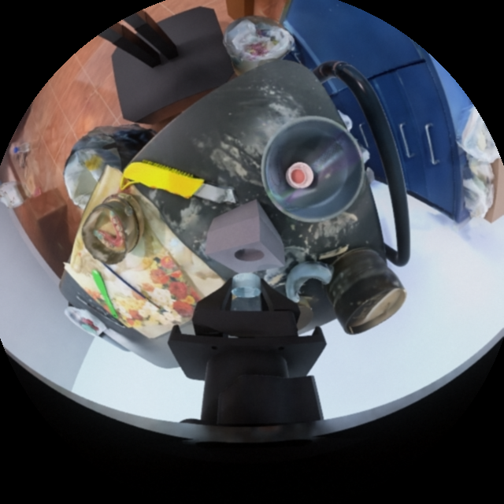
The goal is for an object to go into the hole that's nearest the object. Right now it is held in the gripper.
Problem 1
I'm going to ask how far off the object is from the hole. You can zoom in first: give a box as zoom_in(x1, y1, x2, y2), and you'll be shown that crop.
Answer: zoom_in(190, 220, 290, 320)
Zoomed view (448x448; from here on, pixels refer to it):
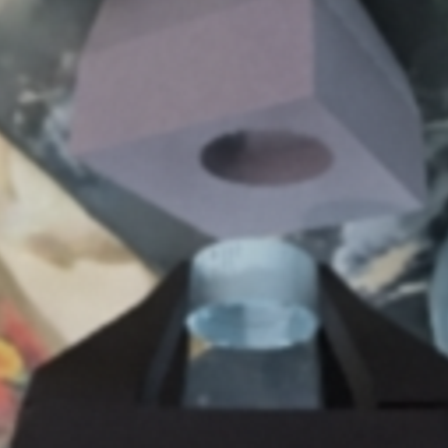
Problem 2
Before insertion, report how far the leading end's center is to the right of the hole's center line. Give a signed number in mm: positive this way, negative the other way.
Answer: -2.8
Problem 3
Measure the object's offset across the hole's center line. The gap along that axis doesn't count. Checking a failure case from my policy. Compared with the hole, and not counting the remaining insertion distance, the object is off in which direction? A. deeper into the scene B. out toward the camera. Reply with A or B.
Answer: A
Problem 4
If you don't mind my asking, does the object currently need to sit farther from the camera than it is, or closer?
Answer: closer
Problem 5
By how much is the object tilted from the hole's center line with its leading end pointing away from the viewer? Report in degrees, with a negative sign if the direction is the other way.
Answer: 9
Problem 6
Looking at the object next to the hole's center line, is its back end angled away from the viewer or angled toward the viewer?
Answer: Toward
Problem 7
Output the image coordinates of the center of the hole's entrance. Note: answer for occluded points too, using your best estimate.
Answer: x=266, y=160
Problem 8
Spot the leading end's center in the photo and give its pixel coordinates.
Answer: x=253, y=265
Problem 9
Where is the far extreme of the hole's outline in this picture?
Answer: x=265, y=186
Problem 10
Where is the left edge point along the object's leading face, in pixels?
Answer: x=192, y=264
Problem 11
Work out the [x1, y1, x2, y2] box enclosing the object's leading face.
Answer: [192, 236, 314, 290]
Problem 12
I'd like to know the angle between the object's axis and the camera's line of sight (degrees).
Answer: 64
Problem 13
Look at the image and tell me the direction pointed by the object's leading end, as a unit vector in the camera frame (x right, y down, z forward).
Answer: [-0.01, -0.83, 0.56]
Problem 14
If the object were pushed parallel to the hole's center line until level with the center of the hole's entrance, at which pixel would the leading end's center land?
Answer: x=255, y=169
